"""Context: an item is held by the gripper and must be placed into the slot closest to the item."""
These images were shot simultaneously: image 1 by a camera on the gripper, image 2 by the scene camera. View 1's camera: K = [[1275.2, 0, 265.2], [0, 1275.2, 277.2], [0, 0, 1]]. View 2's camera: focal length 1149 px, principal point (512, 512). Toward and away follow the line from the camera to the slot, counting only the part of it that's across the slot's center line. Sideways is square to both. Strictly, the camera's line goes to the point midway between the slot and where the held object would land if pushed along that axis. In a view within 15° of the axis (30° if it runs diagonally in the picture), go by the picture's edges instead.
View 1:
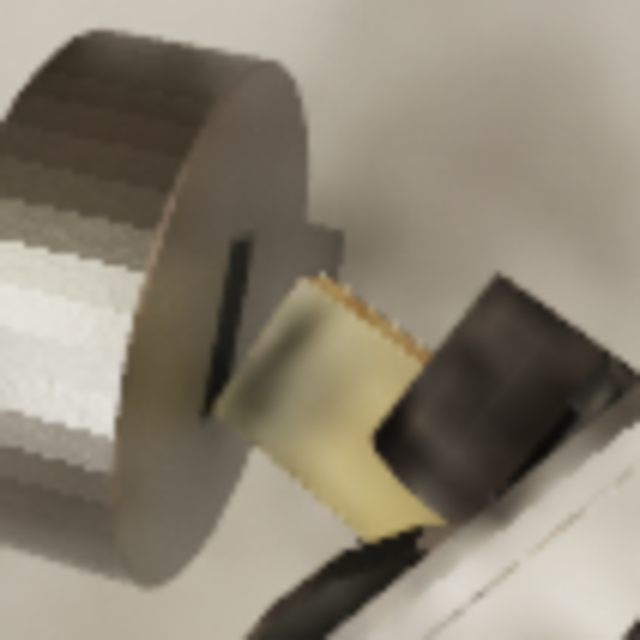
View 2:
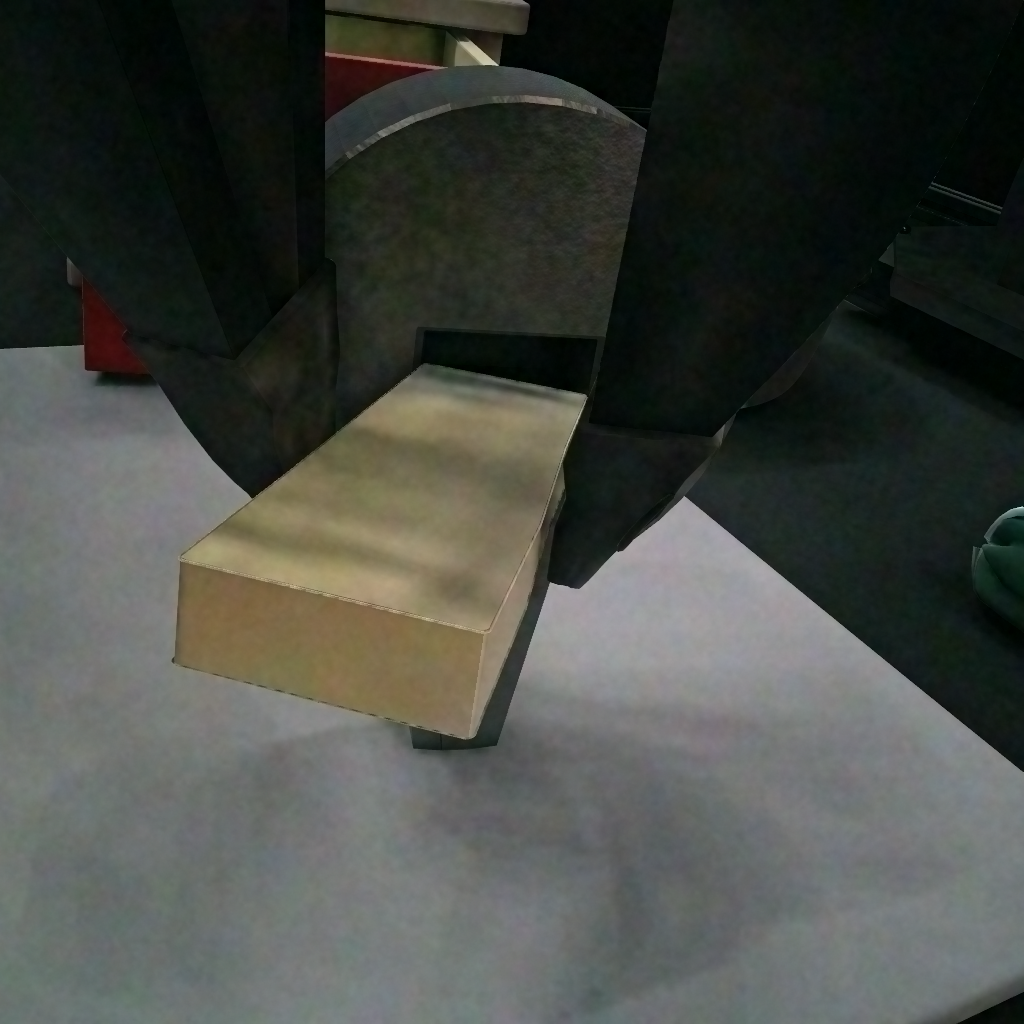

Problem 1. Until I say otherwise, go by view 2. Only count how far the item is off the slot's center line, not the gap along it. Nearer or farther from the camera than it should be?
farther
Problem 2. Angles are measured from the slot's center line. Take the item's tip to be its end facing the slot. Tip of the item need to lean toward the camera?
Yes
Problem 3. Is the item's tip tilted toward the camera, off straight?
No.
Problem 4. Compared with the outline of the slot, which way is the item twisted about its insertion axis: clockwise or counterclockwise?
It's twisted clockwise.
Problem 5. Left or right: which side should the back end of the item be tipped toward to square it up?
Right
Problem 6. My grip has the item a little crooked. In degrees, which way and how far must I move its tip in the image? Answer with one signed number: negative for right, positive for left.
15°
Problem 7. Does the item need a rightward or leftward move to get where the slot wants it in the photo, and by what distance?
Rightward, 3.6 mm
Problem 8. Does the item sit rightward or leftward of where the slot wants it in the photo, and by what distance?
Leftward, 3.6 mm
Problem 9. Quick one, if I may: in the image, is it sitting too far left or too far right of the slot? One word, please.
left
